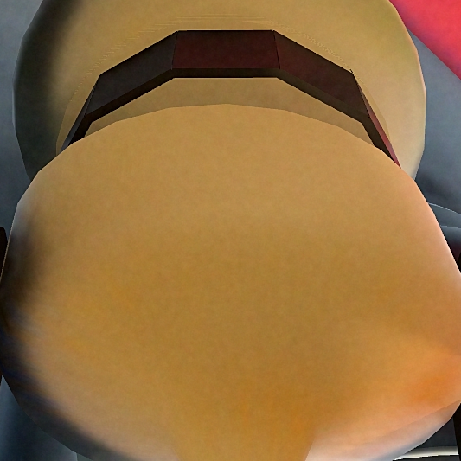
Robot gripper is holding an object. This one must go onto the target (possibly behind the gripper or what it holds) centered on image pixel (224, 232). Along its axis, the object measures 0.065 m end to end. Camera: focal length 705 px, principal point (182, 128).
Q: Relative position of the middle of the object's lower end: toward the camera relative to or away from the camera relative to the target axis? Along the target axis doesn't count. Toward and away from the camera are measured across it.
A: away

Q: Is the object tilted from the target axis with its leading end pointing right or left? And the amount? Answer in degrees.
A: left, 1 degree

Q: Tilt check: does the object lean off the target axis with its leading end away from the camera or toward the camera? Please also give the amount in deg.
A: toward, 11 degrees

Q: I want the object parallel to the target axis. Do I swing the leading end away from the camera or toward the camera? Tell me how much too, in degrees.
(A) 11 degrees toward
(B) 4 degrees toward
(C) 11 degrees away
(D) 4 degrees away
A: C
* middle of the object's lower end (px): (223, 272)
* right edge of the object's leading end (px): (440, 273)
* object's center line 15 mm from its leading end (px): (224, 365)
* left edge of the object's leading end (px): (11, 272)
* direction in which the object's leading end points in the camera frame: [0.03, -0.63, 0.77]
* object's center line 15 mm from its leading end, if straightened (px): (222, 350)
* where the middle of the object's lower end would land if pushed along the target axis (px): (223, 244)
